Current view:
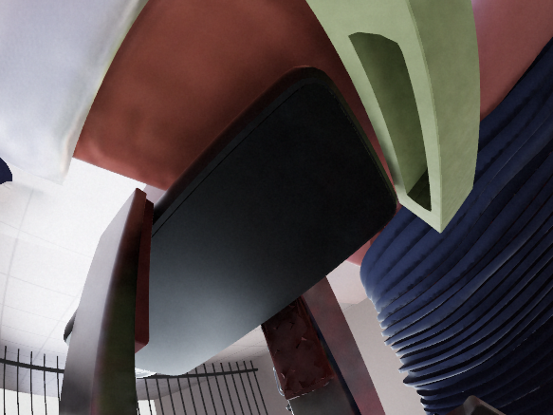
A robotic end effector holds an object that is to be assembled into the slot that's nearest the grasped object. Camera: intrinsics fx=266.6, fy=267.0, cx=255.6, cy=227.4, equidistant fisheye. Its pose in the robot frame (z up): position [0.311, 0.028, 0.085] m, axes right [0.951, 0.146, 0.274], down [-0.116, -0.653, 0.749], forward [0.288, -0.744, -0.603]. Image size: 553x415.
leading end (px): (369, 144)
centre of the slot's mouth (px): (407, 146)
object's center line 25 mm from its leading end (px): (310, 197)
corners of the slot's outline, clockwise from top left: (345, 30), (397, 37), (431, 213), (407, 196)
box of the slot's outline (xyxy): [345, 30, 431, 213]
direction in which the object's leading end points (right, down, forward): [0.72, -0.65, -0.26]
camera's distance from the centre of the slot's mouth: 7.8 cm
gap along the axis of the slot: 0.36 cm
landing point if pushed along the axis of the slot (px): (375, 136)

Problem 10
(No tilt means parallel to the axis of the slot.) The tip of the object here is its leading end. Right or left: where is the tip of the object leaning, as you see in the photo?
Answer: right

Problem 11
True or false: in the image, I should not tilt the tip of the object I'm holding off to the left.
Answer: False

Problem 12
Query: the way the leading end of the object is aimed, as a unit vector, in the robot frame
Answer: [0.68, 0.72, -0.13]

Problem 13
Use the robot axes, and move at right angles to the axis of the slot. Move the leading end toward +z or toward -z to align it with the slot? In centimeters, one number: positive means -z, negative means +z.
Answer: -1.27

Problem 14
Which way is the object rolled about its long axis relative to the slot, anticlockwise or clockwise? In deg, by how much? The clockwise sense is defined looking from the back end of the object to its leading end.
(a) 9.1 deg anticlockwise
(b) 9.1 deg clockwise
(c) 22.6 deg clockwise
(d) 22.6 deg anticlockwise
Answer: a

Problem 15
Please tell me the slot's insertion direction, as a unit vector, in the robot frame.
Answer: [0.67, 0.69, -0.28]

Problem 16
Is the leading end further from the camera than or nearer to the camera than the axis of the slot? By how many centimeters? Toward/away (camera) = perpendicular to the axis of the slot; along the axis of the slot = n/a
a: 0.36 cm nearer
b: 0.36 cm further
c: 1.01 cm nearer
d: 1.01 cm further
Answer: d

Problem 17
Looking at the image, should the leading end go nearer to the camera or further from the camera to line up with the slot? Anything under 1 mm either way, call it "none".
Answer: nearer

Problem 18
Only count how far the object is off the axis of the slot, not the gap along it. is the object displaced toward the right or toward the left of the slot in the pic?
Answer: toward the left

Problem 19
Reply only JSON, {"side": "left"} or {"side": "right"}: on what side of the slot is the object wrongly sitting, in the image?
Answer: {"side": "left"}

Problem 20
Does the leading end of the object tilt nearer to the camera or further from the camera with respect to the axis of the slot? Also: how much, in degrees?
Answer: nearer, 5.2 deg
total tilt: 8.5 deg
